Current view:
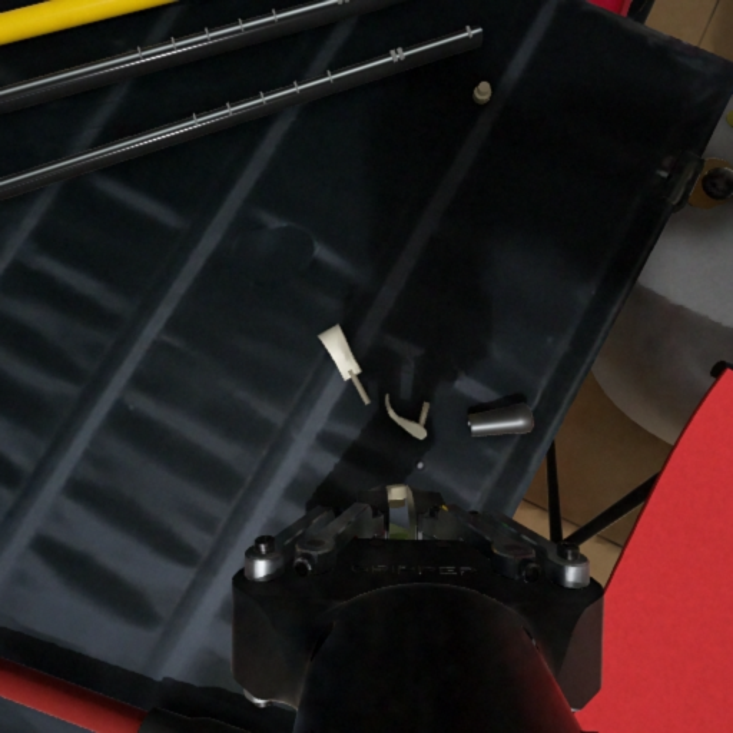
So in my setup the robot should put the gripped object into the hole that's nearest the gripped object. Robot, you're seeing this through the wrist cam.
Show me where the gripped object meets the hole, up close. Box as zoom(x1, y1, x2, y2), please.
zoom(330, 430, 480, 580)
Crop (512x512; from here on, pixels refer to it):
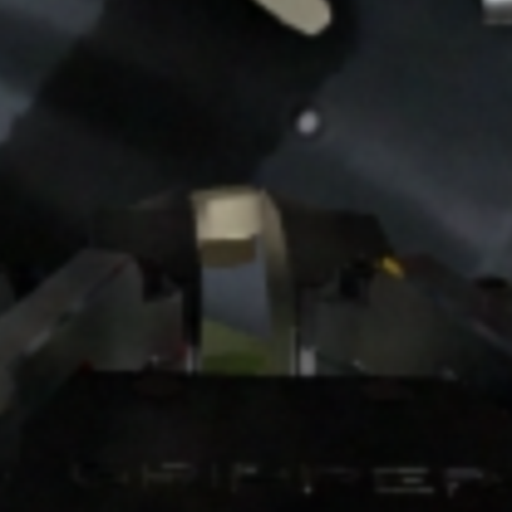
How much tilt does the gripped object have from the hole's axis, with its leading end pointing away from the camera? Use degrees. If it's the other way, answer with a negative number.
-2
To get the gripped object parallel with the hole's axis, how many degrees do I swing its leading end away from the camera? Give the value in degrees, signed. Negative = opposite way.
2
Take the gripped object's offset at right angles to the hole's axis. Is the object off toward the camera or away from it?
away
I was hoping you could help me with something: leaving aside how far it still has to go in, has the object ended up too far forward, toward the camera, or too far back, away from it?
back
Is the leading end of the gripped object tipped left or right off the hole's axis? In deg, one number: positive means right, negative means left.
-1
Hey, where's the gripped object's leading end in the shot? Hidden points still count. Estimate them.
(228, 262)
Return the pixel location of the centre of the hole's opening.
(222, 366)
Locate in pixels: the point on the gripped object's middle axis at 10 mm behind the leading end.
(220, 193)
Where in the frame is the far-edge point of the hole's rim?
(221, 354)
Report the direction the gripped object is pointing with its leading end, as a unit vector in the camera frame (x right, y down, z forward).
[0.11, 0.98, -0.15]
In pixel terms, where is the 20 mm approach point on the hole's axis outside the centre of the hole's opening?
(203, 220)
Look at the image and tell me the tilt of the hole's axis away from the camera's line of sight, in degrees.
76 degrees
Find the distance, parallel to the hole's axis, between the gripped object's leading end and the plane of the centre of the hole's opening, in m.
0.012 m
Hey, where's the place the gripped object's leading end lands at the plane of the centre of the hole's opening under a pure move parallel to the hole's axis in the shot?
(239, 349)
